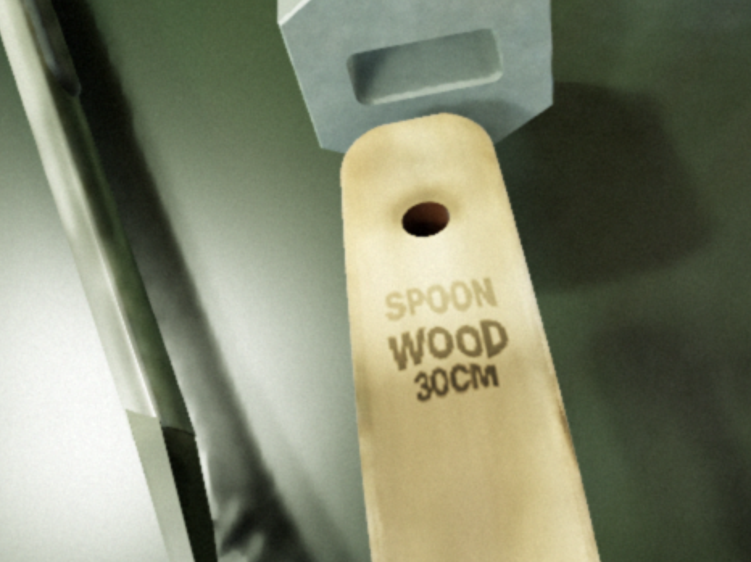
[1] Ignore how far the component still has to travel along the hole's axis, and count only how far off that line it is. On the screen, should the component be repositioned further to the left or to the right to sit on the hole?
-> It should be repositioned further to the right.
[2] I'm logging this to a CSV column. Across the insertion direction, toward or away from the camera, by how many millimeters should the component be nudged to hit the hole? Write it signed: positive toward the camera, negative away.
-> 2
